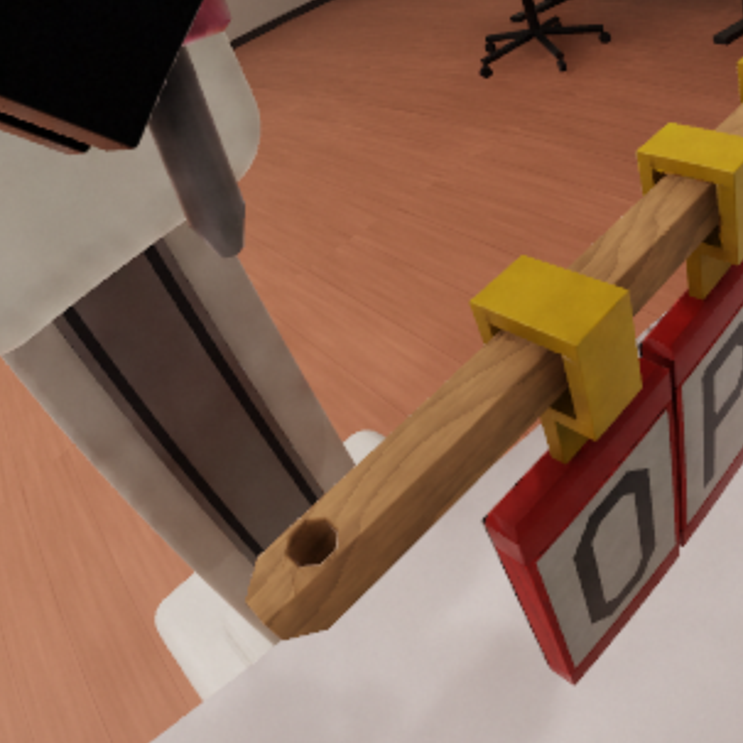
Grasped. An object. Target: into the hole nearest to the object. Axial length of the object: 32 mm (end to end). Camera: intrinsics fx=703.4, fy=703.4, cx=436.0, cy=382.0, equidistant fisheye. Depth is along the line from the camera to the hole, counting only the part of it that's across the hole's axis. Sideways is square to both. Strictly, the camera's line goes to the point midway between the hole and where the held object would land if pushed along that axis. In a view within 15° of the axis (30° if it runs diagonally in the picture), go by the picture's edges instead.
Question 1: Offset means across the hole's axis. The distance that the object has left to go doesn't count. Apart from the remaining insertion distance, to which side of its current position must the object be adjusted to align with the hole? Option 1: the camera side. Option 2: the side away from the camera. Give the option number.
1

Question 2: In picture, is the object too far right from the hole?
Yes

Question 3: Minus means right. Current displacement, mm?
-9.2 mm

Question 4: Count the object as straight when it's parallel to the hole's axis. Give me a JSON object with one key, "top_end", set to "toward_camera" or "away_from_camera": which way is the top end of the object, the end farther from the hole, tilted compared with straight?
{"top_end": "away_from_camera"}

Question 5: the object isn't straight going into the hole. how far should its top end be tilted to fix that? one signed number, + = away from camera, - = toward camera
-8°

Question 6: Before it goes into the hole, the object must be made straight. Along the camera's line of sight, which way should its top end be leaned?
Toward the camera

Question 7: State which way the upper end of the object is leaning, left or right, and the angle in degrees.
Right, 7 degrees
